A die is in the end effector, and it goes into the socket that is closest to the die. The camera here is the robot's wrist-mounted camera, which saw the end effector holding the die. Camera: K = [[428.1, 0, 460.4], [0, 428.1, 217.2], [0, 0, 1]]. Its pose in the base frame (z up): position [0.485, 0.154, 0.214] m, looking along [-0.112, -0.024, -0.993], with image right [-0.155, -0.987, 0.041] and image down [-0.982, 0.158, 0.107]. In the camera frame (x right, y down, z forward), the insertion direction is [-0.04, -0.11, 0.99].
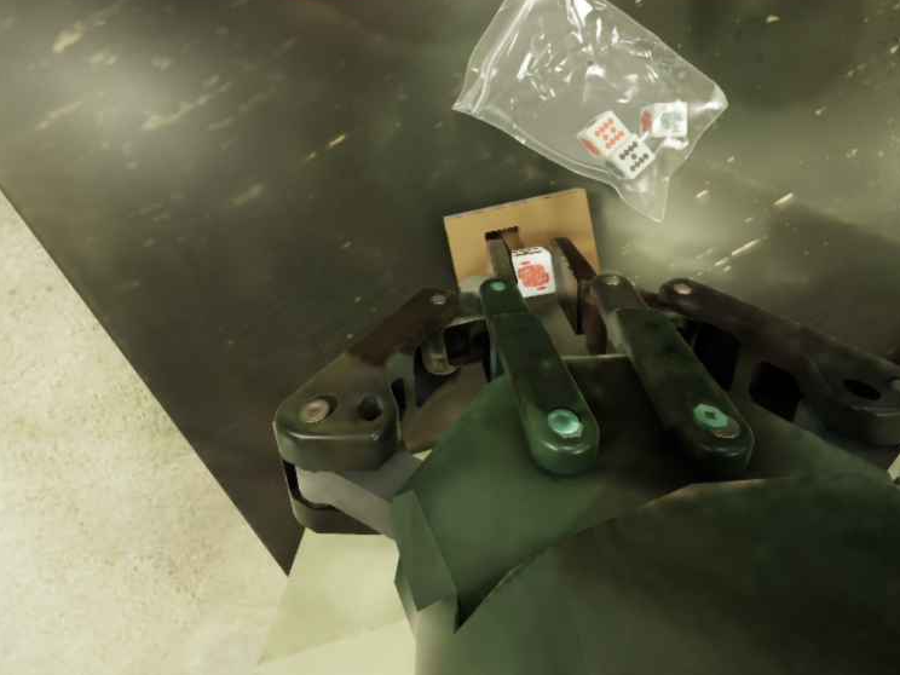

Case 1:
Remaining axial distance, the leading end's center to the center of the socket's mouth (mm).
Hard to tell when looking along the axis: about 20 to 42 mm. A look from the side would help.

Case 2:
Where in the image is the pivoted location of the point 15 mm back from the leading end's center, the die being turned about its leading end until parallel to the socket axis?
(533, 276)

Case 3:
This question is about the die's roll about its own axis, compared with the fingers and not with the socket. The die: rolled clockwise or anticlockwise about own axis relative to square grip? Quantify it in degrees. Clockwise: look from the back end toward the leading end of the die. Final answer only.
Anticlockwise, 8 degrees

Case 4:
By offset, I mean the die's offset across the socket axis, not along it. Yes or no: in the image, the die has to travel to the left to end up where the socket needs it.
Yes

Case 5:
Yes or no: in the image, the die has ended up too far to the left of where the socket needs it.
No

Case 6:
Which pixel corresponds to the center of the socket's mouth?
(505, 246)

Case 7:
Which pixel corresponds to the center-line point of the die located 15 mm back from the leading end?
(533, 275)

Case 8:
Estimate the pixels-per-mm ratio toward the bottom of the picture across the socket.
2.1

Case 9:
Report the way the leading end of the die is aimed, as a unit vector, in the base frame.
[-0.02, 0.00, -1.00]

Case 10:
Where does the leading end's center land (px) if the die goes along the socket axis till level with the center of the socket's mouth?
(515, 255)

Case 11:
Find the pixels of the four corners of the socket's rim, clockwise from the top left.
(484, 233), (519, 225), (527, 260), (491, 268)

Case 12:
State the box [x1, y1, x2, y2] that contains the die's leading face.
[504, 245, 547, 289]

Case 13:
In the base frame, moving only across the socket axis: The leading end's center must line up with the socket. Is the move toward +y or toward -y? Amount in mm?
+y, 4.0 mm

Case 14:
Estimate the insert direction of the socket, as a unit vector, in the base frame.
[0.00, 0.00, -1.00]

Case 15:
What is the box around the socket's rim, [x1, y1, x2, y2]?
[484, 225, 527, 268]

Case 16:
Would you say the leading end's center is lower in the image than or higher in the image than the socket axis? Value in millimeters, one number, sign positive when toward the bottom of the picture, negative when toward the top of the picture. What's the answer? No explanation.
4.0

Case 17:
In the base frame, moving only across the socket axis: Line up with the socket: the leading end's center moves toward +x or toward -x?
+x
